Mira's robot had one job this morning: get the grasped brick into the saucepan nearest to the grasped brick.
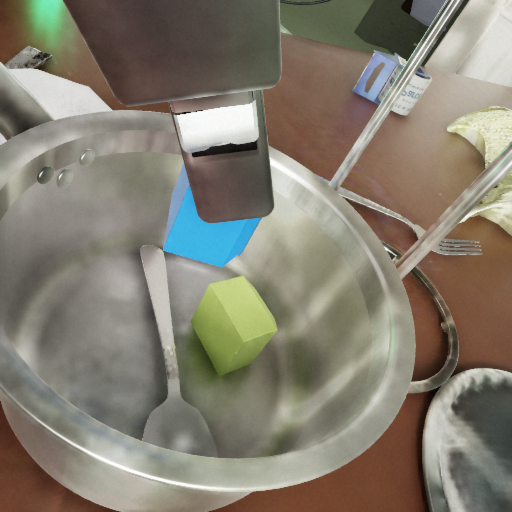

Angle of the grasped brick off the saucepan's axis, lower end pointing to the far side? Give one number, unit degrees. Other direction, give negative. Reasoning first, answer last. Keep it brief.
Lower end at [198, 229]
10 mm back along its center line: [208, 206]
If it were straight, that would be at [207, 208]
The difference has a component of 2.0 px to the far side
At about 1.92 px/mm, that's 2.0 / 1.92 = 1.0 mm
Its rear end leans asin(1.0 / 10) = 6° that way, so its lower end points to the near side
Answer: -6
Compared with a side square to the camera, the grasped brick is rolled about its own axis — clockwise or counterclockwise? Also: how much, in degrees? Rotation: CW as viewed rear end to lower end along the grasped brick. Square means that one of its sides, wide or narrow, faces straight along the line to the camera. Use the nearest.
Counterclockwise, 12°
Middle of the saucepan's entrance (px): [219, 241]
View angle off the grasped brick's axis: 54°
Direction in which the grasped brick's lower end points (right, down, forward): [-0.41, 0.70, 0.58]
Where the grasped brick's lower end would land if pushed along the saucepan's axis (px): [196, 234]
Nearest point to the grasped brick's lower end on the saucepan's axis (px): [221, 237]
